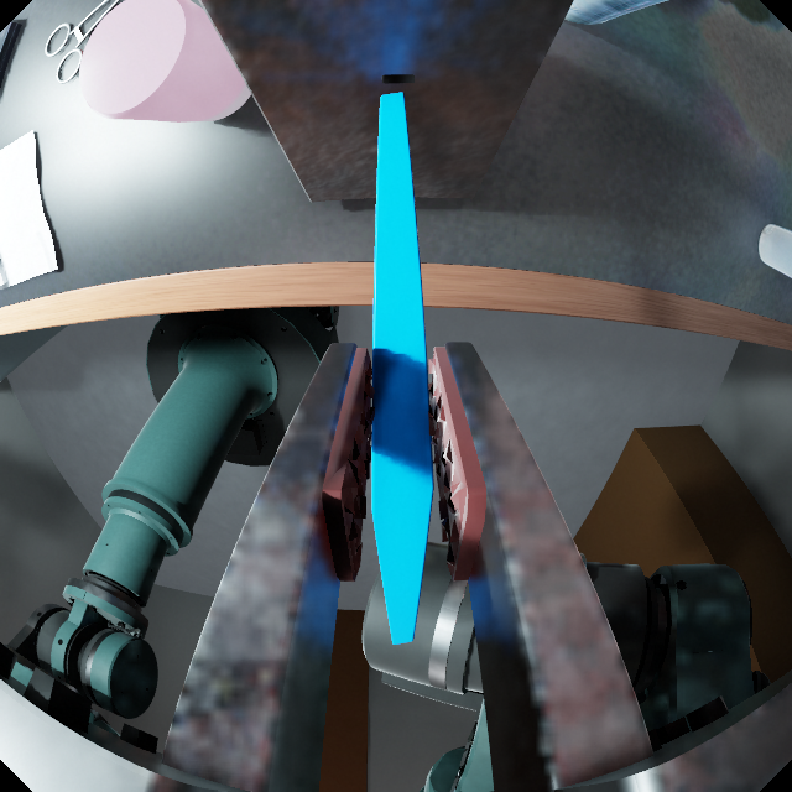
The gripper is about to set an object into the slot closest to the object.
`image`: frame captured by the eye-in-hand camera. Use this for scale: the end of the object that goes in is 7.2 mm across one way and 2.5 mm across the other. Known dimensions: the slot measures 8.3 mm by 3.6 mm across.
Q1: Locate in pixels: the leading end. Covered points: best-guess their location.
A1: (392, 94)

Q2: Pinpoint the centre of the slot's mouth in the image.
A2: (398, 79)

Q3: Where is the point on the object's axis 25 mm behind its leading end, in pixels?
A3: (394, 170)

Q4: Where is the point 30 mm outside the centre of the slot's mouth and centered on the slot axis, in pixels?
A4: (401, 172)

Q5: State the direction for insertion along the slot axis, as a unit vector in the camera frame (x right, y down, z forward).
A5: [-0.02, -1.00, -0.09]

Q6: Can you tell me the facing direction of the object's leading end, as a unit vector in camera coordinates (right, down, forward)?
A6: [-0.02, -1.00, -0.06]

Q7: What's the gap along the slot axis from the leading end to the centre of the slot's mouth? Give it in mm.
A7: 3.4 mm

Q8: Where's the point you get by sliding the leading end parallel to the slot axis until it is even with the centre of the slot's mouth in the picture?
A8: (392, 86)

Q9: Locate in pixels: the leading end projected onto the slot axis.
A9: (398, 87)

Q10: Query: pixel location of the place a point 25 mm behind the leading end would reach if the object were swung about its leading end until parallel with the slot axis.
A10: (394, 172)

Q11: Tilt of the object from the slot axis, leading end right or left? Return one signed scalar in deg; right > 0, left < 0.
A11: -0.2

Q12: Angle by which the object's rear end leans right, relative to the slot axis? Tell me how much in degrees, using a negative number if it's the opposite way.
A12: 0.2

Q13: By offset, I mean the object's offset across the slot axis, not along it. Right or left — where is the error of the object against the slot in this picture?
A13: Left

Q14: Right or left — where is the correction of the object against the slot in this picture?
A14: Right

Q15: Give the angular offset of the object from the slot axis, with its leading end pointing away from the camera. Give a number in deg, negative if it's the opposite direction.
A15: 2.2

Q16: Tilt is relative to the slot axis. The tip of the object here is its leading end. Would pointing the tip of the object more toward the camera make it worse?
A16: No

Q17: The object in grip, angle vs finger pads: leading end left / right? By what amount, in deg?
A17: 0.8 deg left

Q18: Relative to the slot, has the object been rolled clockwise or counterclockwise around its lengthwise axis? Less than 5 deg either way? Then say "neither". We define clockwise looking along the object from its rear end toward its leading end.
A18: neither

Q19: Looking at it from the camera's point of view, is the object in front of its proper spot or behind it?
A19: behind
